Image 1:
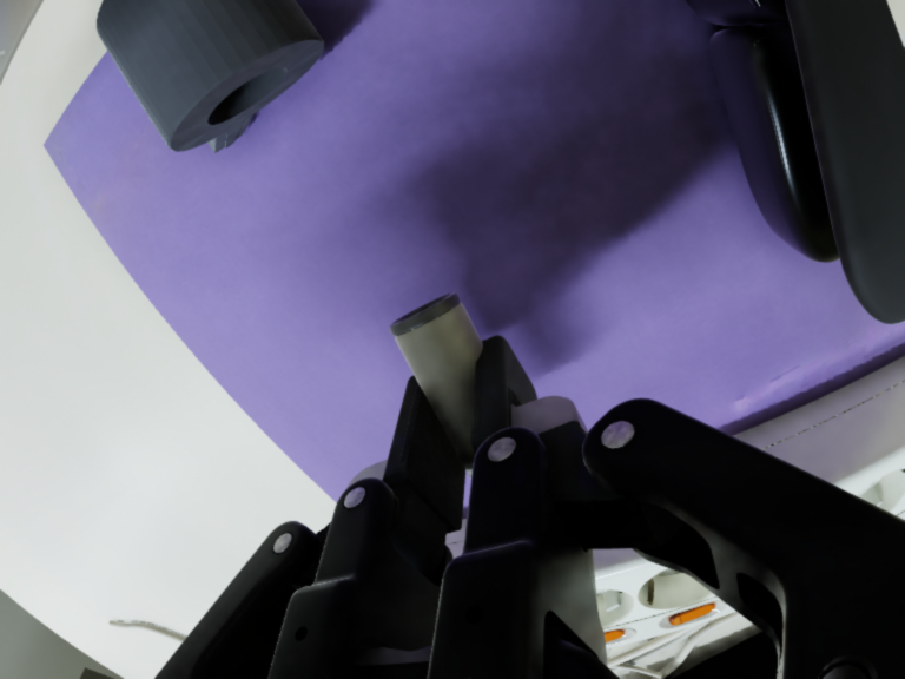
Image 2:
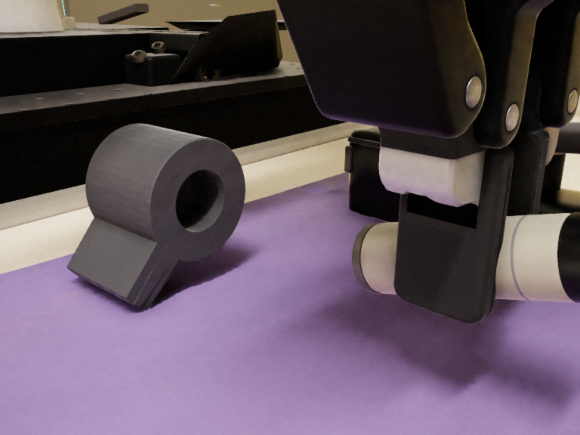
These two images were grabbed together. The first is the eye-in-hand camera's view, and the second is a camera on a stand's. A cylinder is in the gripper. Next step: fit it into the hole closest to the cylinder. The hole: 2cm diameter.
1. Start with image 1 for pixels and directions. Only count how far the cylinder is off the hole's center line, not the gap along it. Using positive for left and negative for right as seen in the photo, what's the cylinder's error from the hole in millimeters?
-5.3 mm

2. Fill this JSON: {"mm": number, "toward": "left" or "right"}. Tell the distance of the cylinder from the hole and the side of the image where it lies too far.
{"mm": 5.3, "toward": "right"}

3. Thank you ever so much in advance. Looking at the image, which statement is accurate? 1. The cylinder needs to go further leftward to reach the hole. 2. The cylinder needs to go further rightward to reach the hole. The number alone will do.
1

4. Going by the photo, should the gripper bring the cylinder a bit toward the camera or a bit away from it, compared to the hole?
A bit toward the camera, 0.7 mm.

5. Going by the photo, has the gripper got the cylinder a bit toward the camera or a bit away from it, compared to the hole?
A bit away from the camera, 0.7 mm.

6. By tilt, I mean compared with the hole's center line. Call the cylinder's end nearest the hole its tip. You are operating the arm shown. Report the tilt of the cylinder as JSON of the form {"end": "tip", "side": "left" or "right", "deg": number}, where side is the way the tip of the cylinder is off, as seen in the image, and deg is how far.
{"end": "tip", "side": "right", "deg": 7}

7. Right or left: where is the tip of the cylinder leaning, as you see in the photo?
right

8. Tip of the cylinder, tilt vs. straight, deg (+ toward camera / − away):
-15°
